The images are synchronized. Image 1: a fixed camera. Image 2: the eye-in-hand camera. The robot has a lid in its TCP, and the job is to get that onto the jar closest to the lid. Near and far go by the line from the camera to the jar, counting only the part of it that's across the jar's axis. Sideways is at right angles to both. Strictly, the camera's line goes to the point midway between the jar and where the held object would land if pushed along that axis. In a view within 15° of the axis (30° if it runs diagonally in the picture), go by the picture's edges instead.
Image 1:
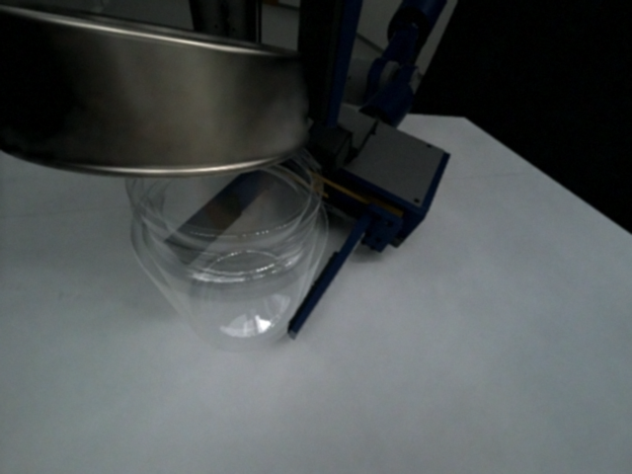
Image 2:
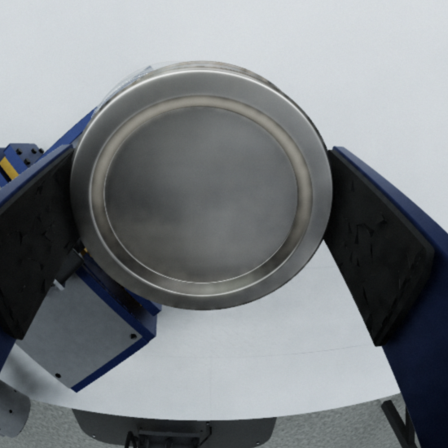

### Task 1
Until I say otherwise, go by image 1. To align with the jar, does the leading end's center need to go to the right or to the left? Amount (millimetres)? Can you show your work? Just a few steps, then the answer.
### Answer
Leading end at x=185, y=122, jar at x=236, y=166
Gap along the axis ≈ 10.2 mm
Pushed straight on, it lands at x=193, y=153
Its miss has a component of 40.4 px to the left
Scale that way ≈ 3.26 px/mm
Offset = 40.4 / 3.26 = 12.4 mm
=> right, 12.4 mm
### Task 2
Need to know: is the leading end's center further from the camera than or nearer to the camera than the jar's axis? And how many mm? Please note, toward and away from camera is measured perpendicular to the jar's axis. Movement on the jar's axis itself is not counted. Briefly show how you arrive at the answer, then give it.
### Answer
Leading end at x=185, y=122, jar at x=236, y=166
Gap along the axis ≈ 10.2 mm
Pushed straight on, it lands at x=193, y=153
Its miss has a component of 14.2 px further from the camera
Scale that way ≈ 1.8 px/mm
Offset = 14.2 / 1.8 = 7.9 mm
=> further, 7.9 mm
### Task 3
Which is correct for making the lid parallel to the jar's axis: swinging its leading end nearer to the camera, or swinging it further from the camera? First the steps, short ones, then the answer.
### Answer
If it were straight, the lid would be seen about 64° from end-on
It's seen about 75° from end-on
Its rear end leans 75 - 64 = 11° further from the camera, so its leading end points nearer to the camera
=> further
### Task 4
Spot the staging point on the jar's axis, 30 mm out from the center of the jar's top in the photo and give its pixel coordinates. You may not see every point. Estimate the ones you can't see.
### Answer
x=226, y=54
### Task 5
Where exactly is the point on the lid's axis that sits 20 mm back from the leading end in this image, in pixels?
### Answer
x=165, y=30
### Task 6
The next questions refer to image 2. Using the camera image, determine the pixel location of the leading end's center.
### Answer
x=201, y=182
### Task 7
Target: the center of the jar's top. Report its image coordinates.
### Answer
x=165, y=153
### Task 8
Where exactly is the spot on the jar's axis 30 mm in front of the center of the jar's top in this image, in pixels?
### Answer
x=150, y=165
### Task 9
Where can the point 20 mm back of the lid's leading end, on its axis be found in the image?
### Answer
x=200, y=211
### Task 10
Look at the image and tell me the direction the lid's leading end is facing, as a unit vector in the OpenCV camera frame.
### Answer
[0.01, -0.47, 0.88]
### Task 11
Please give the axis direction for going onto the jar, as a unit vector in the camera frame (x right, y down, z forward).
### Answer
[0.00, -0.29, 0.96]
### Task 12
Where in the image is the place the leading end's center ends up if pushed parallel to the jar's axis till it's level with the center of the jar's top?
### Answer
x=202, y=176
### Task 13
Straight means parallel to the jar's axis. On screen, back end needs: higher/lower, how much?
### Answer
Higher, 11°
